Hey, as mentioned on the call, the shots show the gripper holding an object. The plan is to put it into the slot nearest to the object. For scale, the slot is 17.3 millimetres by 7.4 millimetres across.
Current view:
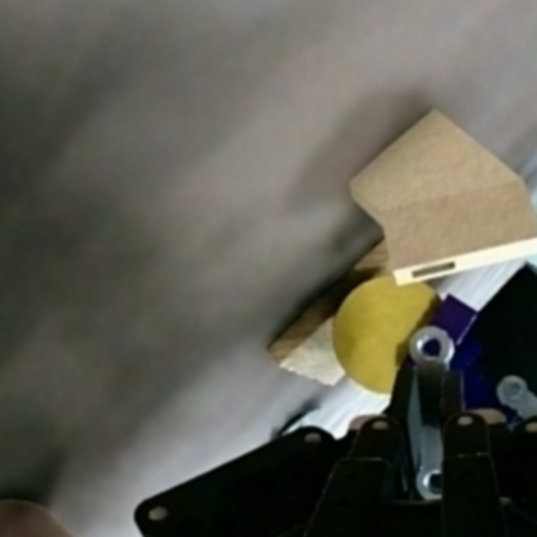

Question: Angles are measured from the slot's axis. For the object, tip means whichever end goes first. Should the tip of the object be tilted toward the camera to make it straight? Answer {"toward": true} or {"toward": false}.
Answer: {"toward": false}

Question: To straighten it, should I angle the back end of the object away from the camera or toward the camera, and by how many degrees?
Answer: Toward the camera, 9.3 degrees

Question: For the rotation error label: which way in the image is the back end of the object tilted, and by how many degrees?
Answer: Left, 11.3°

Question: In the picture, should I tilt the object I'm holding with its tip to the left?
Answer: Yes

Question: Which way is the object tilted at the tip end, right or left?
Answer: Right

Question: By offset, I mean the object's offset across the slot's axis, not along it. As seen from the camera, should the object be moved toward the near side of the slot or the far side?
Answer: near

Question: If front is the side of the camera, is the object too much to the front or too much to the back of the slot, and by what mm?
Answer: Too much to the back, 6 mm.

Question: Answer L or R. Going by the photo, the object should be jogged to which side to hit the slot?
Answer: R
